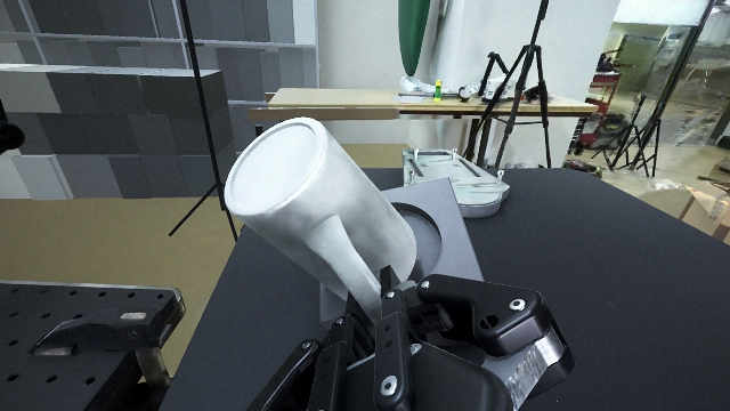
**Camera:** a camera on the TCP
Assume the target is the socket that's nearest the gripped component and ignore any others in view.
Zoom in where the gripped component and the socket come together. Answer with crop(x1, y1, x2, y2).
crop(230, 90, 550, 410)
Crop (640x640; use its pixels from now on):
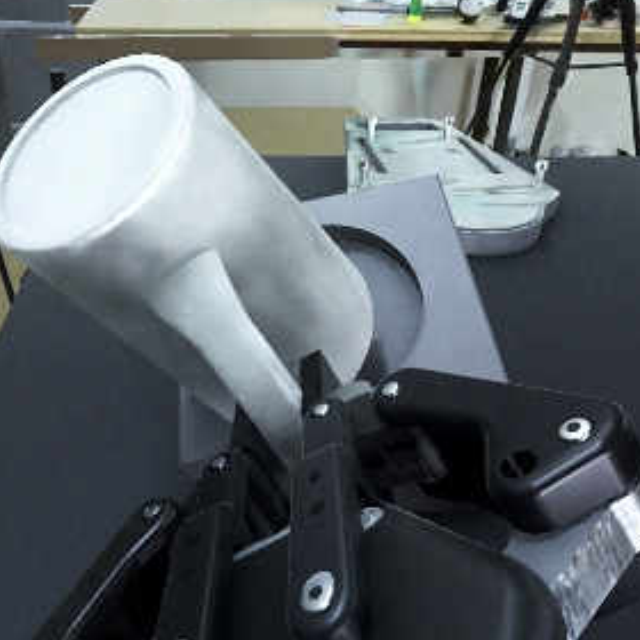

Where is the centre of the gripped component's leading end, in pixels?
(278, 329)

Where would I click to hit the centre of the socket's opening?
(322, 305)

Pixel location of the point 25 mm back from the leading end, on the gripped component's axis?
(251, 304)

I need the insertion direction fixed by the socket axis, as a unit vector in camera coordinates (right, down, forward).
[0.21, 0.57, 0.79]

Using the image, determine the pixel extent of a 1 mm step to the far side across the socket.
2.0

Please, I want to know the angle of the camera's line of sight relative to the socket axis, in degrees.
30

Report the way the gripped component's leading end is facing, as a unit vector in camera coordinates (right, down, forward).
[0.44, 0.52, 0.73]

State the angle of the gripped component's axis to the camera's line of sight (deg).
36

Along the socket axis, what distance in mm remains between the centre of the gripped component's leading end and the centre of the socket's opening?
10.5 mm

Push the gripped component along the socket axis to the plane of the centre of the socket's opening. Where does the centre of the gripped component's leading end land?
(283, 340)

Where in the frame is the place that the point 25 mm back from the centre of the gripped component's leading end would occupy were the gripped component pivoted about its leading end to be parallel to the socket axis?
(265, 301)

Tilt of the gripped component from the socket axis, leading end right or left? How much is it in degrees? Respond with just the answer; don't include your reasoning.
13° right

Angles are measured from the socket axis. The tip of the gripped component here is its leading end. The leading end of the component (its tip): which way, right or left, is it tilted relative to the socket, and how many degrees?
Right, 13°

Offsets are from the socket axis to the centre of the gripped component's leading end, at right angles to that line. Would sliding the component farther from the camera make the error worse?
No
